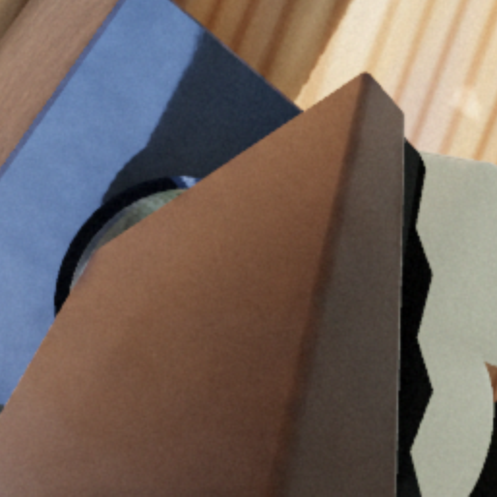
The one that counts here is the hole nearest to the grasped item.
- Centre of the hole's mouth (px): (172, 292)
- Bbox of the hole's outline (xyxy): [54, 177, 275, 405]
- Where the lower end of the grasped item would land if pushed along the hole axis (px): (170, 293)
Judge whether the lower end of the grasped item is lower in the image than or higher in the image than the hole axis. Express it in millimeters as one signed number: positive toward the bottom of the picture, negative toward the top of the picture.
0.0
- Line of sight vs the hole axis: 27 degrees
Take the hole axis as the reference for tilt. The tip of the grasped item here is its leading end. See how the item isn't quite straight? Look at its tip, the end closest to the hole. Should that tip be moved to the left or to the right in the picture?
Left
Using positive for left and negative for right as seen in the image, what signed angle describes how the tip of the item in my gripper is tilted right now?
-3°
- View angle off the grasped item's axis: 25 degrees
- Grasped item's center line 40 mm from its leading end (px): (390, 440)
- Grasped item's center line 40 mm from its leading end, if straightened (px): (413, 447)
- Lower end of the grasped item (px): (183, 301)
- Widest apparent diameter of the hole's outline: 238 px
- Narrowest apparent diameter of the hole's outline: 210 px
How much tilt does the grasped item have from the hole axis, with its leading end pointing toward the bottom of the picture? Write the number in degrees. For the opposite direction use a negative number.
1
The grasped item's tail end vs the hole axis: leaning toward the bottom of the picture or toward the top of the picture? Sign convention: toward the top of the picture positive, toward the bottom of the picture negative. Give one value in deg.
1
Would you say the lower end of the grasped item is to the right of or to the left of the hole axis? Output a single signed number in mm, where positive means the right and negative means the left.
-0.2
